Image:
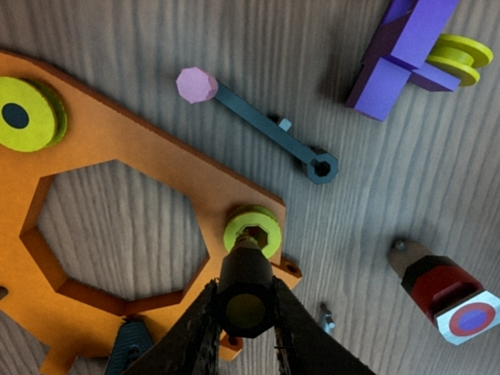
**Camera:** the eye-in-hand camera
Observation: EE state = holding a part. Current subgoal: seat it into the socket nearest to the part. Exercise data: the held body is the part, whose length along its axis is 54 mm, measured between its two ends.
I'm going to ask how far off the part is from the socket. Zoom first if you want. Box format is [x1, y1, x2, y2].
[180, 160, 340, 320]
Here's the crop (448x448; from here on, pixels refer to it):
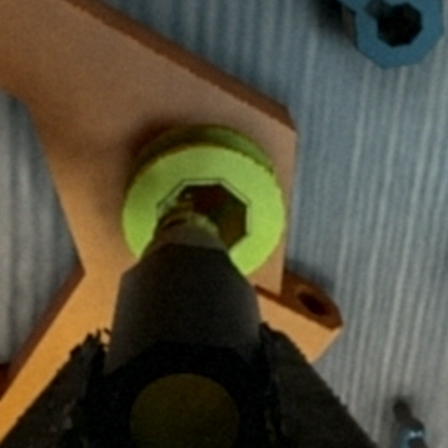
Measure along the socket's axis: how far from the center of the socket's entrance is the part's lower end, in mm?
12.0 mm
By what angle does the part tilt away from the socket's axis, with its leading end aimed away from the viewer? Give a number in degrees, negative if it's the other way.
9
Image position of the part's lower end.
[185, 230]
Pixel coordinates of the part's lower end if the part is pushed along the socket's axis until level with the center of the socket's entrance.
[183, 198]
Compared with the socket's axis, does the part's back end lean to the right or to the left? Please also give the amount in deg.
Left, 1°
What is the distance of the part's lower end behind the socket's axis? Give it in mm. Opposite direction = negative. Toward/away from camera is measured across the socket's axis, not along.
-5.9
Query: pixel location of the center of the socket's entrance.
[203, 221]
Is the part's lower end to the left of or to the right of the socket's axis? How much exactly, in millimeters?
Left, 3.7 mm
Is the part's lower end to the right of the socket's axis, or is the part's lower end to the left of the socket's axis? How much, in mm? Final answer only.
Left, 3.7 mm
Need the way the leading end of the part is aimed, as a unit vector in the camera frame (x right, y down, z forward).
[-0.01, -0.21, 0.98]
